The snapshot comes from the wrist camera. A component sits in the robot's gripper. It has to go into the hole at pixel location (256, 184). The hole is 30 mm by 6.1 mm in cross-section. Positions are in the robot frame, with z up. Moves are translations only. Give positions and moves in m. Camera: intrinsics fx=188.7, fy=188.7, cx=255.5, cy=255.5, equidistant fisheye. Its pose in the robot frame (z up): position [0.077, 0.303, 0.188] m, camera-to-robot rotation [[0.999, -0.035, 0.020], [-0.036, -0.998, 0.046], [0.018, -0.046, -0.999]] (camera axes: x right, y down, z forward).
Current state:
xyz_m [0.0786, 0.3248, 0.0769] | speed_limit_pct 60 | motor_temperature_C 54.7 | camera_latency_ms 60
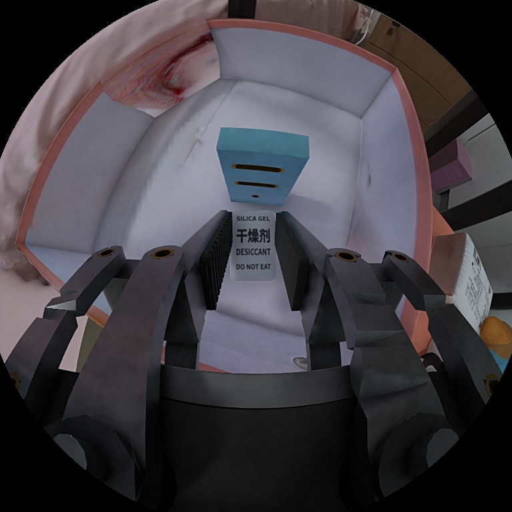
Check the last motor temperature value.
54.7 C
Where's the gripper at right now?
[0.0786, 0.3248, 0.0769]
